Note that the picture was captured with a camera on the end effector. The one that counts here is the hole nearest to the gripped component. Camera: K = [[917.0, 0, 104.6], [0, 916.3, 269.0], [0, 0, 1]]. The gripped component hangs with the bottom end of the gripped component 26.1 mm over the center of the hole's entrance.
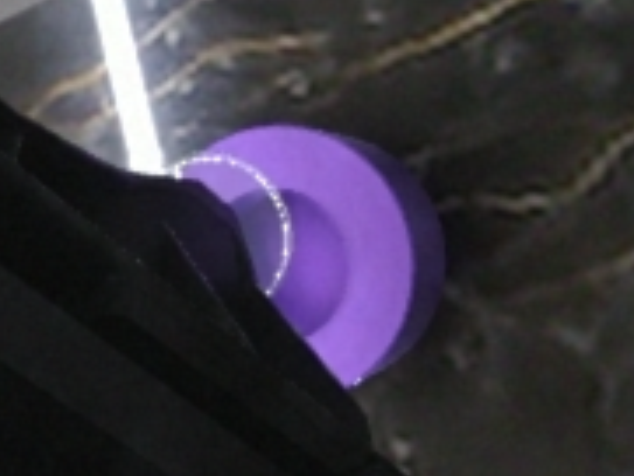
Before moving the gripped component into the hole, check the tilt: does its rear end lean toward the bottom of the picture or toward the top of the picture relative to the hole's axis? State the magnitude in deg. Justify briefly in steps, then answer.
Leading end at (213, 236)
10 mm back along its center line: (194, 243)
If it were straight, that would be at (193, 237)
The difference has a component of 6.1 px toward the bottom of the picture
At about 4.68 px/mm, that's 6.1 / 4.68 = 1.3 mm
Its rear end leans asin(1.3 / 10) = 7° that way, so its leading end points toward the top of the picture
Answer: down, 7°
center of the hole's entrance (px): (271, 266)
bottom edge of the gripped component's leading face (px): (226, 318)
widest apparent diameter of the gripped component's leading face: 170 px
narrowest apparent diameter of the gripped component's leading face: 153 px
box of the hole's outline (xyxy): [200, 187, 348, 344]
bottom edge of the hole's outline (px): (279, 344)
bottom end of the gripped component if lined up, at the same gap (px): (226, 272)
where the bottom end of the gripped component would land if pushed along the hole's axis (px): (259, 232)
